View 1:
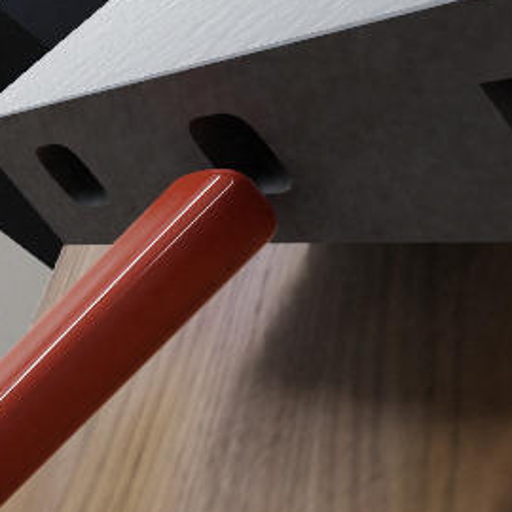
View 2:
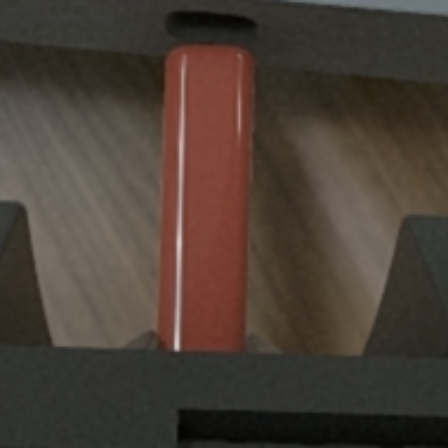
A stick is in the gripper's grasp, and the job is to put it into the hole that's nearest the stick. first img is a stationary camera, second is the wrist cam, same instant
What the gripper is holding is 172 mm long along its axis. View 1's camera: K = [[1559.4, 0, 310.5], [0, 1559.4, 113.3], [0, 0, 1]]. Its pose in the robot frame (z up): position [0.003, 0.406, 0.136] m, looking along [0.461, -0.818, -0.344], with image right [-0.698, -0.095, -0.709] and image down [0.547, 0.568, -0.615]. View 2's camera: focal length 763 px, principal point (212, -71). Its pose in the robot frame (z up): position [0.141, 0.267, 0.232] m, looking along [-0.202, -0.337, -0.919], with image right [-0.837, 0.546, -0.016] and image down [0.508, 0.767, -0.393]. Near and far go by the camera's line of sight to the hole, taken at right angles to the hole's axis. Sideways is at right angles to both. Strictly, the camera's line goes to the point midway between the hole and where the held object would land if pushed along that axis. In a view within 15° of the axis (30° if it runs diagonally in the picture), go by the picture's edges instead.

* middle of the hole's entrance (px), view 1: (238, 155)
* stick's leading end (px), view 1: (238, 193)
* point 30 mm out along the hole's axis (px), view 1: (90, 296)
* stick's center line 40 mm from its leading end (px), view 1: (46, 391)
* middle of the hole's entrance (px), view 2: (211, 28)
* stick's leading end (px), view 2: (210, 51)
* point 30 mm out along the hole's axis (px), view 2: (195, 156)
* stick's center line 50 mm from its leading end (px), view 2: (203, 286)
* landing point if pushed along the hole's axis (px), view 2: (212, 36)
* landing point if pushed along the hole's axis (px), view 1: (256, 176)

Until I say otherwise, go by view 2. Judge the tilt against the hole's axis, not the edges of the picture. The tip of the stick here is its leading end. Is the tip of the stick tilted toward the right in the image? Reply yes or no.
no

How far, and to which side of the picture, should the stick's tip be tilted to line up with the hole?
5° to the right

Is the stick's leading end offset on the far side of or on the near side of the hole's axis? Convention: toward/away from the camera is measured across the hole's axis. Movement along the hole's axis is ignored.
far side

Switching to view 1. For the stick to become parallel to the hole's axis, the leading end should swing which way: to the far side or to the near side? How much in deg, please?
near side, 4 deg

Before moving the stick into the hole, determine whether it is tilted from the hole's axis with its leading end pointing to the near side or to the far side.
far side
